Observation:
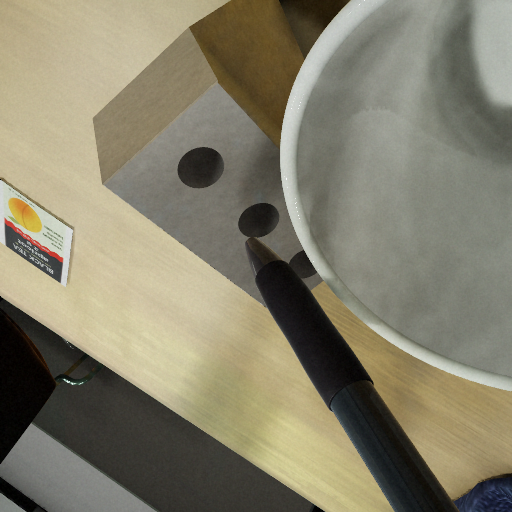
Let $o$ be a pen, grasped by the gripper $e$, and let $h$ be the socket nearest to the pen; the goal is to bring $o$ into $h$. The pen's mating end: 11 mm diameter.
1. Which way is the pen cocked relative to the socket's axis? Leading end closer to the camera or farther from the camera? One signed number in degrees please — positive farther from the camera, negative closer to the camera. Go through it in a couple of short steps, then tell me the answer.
Leading end at (251, 242)
50 mm back along its center line: (343, 385)
If it were straight, that would be at (315, 391)
The difference has a component of 7.8 px farther from the camera
At about 2.66 px/mm, that's 7.8 / 2.66 = 2.9 mm
Its back end leans asin(2.9 / 50) = 3° that way, so its leading end points closer to the camera
=> -3
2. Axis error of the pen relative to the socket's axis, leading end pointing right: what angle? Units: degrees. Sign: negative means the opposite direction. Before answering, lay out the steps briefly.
Leading end at (251, 242)
50 mm back along its center line: (343, 385)
If it were straight, that would be at (315, 391)
The difference has a component of 27.5 px right
At about 4.83 px/mm, that's 27.5 / 4.83 = 5.7 mm
Its back end leans asin(5.7 / 50) = 7° that way, so its leading end points left
=> -7
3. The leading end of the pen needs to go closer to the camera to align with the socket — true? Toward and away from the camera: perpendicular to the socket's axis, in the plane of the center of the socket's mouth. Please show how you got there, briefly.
Leading end at (251, 242), socket at (258, 220)
Gap along the axis ≈ 9.2 mm
Pushed straight in, it lands at (242, 221)
Its miss has a component of 5.7 px closer to the camera
Scale that way ≈ 2.74 px/mm
Offset = 5.7 / 2.74 = 2.1 mm
=> No
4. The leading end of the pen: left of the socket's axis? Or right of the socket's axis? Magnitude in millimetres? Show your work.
Leading end at (251, 242), socket at (258, 220)
Gap along the axis ≈ 9.2 mm
Pushed straight in, it lands at (242, 221)
Its miss has a component of 15.4 px left
Scale that way ≈ 3.56 px/mm
Offset = 15.4 / 3.56 = 4.3 mm
=> 4.3 mm left
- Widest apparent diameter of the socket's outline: 43 px
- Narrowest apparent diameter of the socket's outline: 33 px
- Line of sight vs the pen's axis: 45°
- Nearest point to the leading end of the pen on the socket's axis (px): (268, 240)
